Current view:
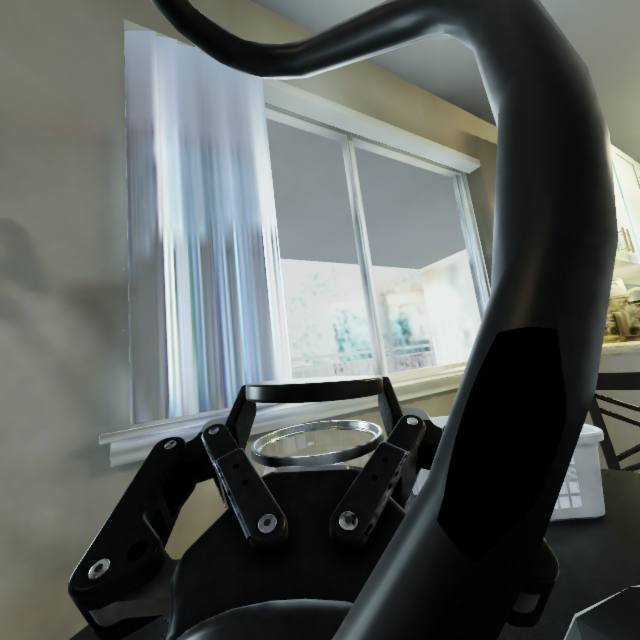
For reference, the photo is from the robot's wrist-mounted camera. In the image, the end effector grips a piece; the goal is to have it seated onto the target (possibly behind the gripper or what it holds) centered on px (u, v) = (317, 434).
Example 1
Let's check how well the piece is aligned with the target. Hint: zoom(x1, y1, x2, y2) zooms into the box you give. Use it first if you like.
zoom(230, 280, 460, 510)
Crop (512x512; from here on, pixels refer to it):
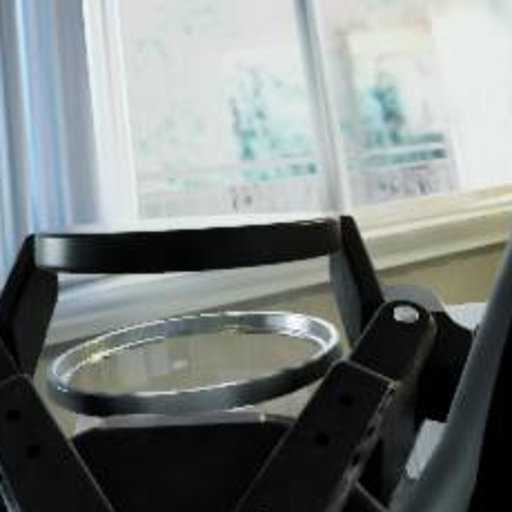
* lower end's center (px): [189, 255]
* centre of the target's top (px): [193, 345]
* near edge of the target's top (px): [197, 391]
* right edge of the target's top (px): [336, 326]
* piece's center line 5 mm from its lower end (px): [189, 236]
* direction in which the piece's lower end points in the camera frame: [0.06, 0.98, -0.17]
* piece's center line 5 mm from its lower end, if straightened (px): [187, 236]
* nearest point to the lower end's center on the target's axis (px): [183, 257]
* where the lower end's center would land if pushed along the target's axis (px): [199, 341]

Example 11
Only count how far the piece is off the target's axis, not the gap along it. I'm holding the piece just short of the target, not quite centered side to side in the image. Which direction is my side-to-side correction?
Leftward.

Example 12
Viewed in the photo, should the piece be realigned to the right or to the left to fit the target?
Left

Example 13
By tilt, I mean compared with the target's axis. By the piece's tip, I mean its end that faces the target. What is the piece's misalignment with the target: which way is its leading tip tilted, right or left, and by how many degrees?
Left, 4 degrees

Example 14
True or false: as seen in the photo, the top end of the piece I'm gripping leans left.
False

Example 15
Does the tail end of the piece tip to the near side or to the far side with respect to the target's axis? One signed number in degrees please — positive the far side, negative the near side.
1

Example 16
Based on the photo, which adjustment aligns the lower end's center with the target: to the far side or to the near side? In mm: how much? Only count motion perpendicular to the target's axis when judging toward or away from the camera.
Can't tell exactly from this view: probably between 6.0 mm to the near side and 5.0 mm to the far side. A closer look or another angle would help.
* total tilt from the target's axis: 4°
